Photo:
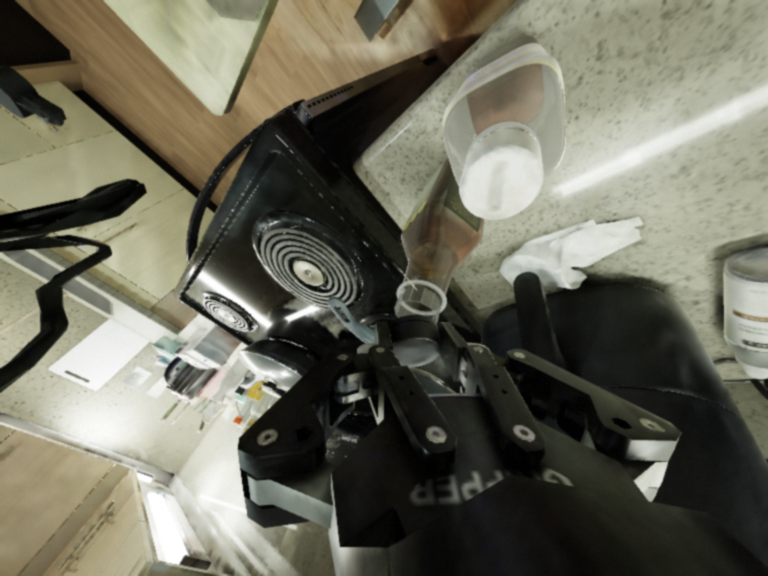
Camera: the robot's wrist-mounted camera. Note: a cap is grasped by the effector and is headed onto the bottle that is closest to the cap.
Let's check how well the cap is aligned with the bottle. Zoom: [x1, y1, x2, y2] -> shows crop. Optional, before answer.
[370, 290, 470, 390]
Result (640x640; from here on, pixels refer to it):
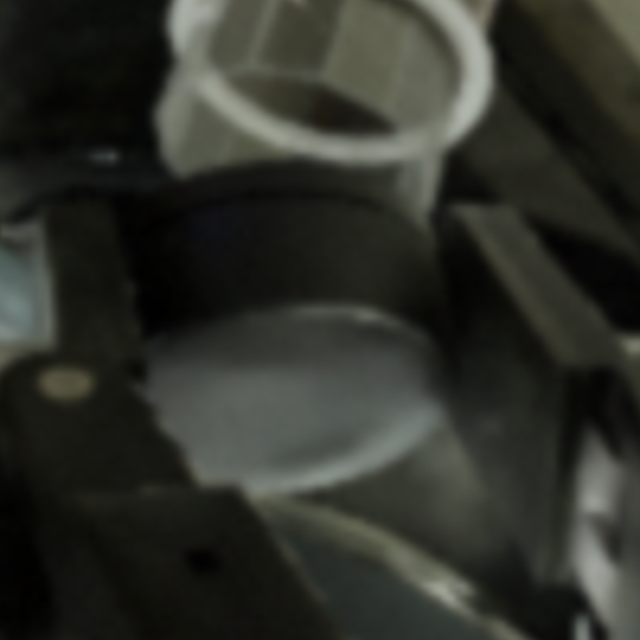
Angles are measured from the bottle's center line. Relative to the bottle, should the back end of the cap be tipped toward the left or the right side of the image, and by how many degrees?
Toward the left side, 21 degrees
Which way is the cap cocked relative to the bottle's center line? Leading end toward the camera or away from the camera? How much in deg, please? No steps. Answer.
6° away
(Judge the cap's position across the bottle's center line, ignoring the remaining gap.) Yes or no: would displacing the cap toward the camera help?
Yes
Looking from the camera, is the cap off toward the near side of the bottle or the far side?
Far side
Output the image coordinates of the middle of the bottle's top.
[292, 160]
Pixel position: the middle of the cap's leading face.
[258, 265]
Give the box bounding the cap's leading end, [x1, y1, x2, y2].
[85, 155, 431, 359]
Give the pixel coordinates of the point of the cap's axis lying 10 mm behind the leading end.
[270, 342]
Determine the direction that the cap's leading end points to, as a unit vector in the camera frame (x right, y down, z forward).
[-0.05, -0.70, 0.71]
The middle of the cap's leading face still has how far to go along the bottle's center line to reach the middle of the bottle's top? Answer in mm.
13 mm
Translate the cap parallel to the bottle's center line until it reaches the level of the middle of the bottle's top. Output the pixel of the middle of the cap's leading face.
[287, 172]
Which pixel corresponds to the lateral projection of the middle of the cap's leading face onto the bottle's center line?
[263, 253]
